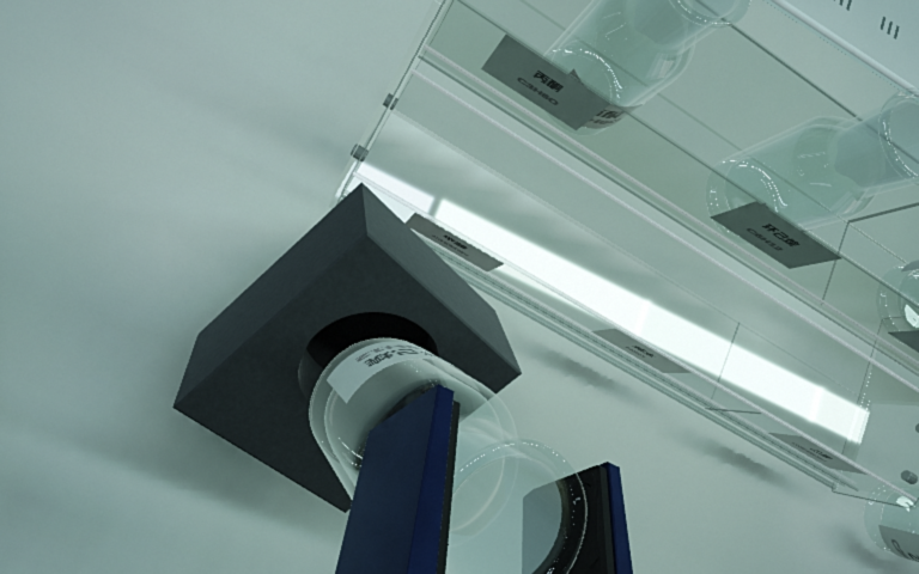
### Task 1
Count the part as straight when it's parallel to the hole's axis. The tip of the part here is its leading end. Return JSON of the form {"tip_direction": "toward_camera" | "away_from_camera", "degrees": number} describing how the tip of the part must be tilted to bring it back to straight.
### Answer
{"tip_direction": "toward_camera", "degrees": 21}
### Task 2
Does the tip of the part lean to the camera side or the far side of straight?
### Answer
It leans to the far side, by 21°.
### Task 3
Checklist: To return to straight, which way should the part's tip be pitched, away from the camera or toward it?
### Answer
The tip should be pitched 21° toward the camera.
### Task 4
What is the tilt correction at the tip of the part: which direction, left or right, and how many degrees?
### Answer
Right, 15°
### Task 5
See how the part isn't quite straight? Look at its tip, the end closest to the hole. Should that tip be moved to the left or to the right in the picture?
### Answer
Right
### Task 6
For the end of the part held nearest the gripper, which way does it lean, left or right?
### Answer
right
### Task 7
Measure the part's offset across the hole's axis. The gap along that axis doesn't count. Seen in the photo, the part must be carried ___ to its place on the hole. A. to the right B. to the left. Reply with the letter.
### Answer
B
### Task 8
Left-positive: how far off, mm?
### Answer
-1.2 mm
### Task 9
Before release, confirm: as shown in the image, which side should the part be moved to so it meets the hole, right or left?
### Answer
Left
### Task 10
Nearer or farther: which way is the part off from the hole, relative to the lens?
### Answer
Farther
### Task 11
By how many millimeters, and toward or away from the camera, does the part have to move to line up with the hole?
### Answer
3.1 mm toward the camera.
